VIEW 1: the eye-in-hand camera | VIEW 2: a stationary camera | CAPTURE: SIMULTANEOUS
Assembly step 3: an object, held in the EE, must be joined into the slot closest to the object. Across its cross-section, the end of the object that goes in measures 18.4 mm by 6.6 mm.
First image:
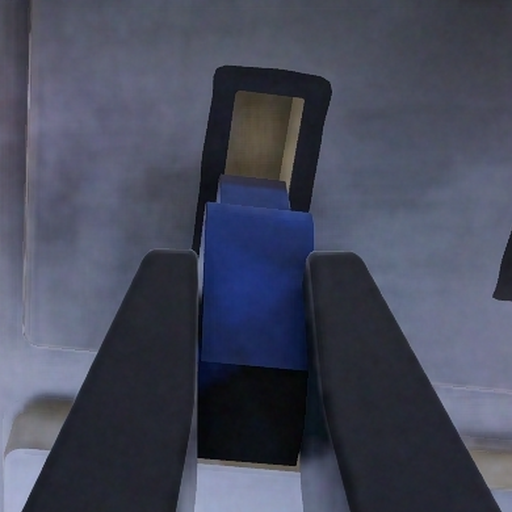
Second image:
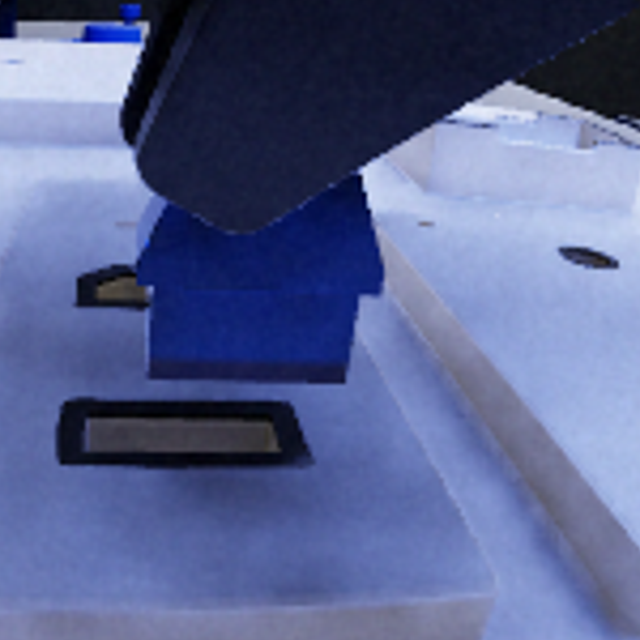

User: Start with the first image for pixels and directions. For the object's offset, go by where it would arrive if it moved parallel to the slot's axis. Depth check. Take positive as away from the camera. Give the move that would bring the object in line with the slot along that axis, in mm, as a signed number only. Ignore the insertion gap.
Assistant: -5
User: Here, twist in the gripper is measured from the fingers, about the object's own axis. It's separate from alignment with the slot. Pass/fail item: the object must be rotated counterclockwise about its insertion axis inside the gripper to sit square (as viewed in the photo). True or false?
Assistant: True
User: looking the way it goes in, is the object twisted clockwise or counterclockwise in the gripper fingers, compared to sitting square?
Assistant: clockwise
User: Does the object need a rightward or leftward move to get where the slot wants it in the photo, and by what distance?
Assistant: Rightward, 2 mm
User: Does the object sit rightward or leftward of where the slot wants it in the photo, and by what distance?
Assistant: Leftward, 2 mm
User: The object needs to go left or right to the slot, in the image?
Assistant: Right
